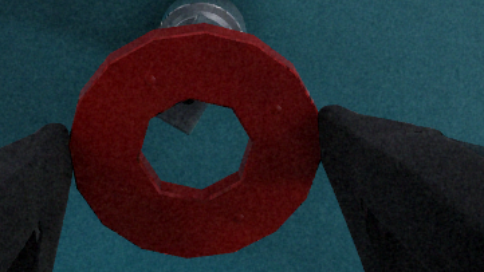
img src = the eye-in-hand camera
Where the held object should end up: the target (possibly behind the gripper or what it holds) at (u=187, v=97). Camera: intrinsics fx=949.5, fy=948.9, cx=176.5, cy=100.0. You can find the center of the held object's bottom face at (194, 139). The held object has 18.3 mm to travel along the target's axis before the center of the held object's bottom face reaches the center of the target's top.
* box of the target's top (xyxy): [153, 59, 222, 134]
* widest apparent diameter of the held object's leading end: 248 px
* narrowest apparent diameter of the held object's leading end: 218 px
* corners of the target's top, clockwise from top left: (188, 59), (222, 79), (187, 134), (153, 114)
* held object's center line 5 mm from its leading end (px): (195, 152)
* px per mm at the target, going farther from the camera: 4.9
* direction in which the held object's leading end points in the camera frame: [-0.02, -0.41, 0.91]
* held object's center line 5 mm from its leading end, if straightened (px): (192, 149)
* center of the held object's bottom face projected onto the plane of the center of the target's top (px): (200, 107)
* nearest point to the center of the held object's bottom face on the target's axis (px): (180, 128)

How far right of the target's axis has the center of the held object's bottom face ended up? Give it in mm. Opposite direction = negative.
2.9

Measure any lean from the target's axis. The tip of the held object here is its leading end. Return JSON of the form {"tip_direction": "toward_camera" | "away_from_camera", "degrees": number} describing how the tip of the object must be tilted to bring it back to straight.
{"tip_direction": "away_from_camera", "degrees": 5}

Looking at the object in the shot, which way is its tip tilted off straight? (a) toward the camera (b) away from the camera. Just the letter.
a

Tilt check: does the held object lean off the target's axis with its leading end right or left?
left

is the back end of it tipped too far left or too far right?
right

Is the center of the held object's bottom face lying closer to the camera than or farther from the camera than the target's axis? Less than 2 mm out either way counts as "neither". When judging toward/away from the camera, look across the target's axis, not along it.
neither

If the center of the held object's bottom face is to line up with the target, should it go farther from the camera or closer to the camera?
closer
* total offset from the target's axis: 3.2 mm
